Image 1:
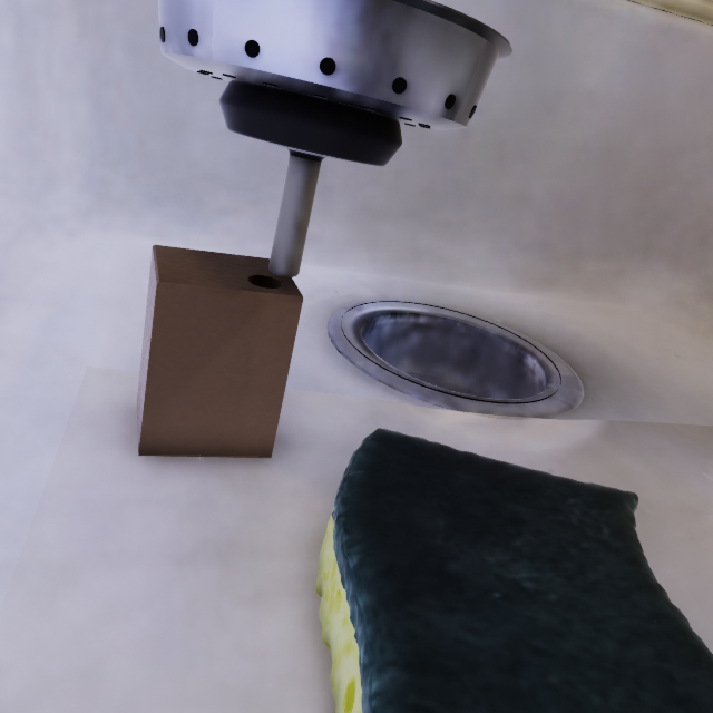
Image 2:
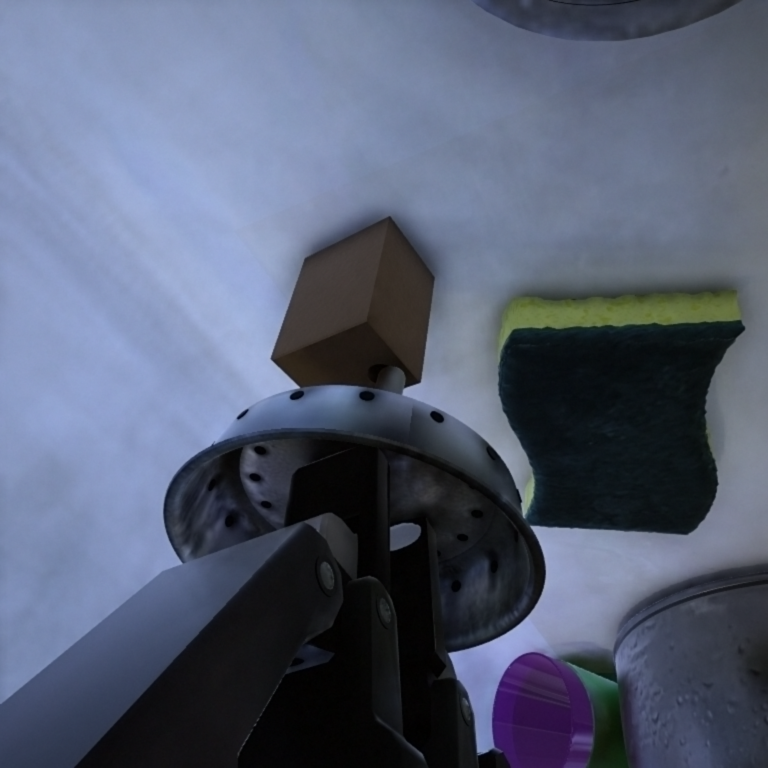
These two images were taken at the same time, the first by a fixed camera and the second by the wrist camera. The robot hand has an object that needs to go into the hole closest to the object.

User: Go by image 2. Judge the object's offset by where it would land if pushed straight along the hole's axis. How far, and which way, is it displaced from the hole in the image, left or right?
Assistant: 3 mm right

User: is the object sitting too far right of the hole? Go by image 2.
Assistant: yes

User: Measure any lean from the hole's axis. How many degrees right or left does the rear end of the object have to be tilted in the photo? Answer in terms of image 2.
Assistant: 2° right.

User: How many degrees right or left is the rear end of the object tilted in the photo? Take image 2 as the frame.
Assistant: 2° left.

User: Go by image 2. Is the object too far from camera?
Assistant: No

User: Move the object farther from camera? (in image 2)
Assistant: Yes

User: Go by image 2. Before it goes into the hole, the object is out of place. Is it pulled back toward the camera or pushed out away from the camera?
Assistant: Pulled back

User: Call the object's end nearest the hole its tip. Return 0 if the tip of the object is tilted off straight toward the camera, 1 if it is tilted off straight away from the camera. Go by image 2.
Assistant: 1

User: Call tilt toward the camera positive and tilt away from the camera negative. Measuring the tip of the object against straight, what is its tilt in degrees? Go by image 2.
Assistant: -6°

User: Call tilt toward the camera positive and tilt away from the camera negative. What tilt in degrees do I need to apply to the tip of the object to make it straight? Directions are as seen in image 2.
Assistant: +6°
